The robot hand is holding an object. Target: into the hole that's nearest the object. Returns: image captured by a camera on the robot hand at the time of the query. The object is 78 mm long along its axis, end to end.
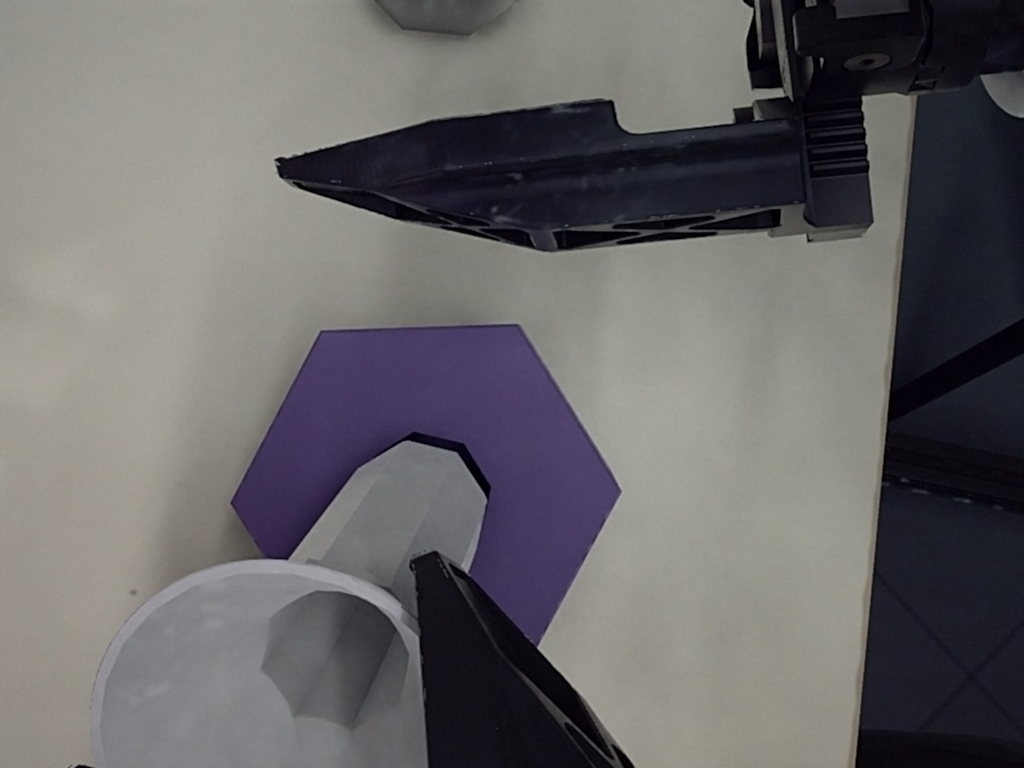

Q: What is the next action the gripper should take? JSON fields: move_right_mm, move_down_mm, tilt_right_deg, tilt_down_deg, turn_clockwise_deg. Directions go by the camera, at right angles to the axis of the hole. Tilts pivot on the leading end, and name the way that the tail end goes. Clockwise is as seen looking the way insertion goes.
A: {"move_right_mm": -1.2, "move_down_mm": 1.9, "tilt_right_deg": 5, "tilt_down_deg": -11, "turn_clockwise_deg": 0}
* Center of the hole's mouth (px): (424,497)
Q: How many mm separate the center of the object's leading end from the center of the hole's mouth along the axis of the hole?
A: Can't tell exactly from nearly end-on: about 4 to 26 mm. A look from the side would help.
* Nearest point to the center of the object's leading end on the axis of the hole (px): (414,512)
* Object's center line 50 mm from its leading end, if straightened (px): (381,559)
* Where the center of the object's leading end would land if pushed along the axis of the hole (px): (431,487)
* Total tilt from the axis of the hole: 13°
